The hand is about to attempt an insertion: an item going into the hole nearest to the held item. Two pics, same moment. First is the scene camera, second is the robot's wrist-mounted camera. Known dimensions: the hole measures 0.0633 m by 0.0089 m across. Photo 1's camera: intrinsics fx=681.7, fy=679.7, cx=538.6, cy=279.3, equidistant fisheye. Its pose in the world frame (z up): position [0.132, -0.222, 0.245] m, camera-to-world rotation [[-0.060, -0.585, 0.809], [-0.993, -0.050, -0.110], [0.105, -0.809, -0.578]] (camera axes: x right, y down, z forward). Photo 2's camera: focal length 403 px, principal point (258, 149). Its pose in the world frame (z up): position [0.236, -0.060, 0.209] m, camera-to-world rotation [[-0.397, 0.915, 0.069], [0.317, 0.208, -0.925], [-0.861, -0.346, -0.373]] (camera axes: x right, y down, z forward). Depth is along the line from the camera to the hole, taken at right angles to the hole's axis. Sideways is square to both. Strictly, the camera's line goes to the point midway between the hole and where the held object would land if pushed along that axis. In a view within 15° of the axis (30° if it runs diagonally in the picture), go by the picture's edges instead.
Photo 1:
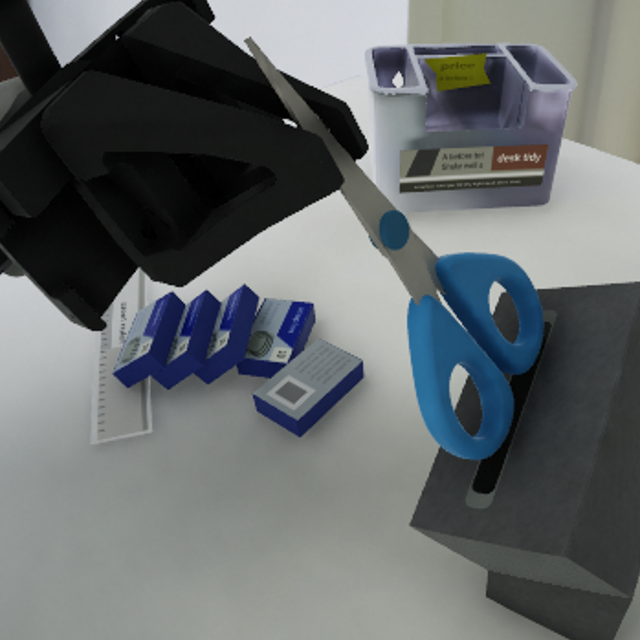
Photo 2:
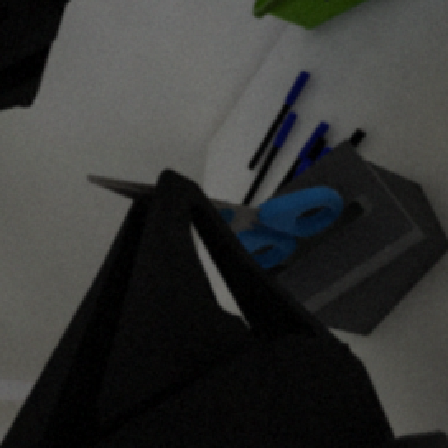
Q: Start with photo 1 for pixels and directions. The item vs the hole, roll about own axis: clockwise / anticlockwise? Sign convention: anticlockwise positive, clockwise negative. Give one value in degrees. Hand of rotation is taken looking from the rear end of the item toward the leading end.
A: 0

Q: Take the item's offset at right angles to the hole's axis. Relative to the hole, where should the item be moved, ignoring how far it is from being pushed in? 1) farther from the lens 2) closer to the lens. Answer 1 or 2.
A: 1

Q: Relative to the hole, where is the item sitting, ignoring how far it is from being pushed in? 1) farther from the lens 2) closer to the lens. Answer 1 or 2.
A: 2

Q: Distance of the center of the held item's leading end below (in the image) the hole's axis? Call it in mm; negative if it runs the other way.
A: -3.3

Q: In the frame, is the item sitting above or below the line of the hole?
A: Above

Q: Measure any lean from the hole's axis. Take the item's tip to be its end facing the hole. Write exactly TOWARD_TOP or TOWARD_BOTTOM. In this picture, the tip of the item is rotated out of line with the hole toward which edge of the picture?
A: TOWARD_BOTTOM

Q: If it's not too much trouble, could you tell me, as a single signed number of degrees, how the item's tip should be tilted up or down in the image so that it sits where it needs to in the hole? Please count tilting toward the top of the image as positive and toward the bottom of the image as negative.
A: +4°

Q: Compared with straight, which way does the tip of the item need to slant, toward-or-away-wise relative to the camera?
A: Toward the camera

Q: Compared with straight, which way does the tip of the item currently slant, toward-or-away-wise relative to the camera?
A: Away from the camera
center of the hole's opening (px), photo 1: (513, 403)
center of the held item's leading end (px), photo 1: (516, 391)
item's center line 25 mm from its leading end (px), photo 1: (479, 345)
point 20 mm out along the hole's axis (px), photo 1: (479, 370)
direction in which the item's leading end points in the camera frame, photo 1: [0.41, 0.65, 0.64]
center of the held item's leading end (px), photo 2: (304, 237)
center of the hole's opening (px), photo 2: (312, 240)
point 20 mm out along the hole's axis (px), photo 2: (298, 236)
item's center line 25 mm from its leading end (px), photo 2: (281, 230)
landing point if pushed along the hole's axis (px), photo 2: (306, 237)
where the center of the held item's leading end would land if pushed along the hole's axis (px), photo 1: (522, 397)
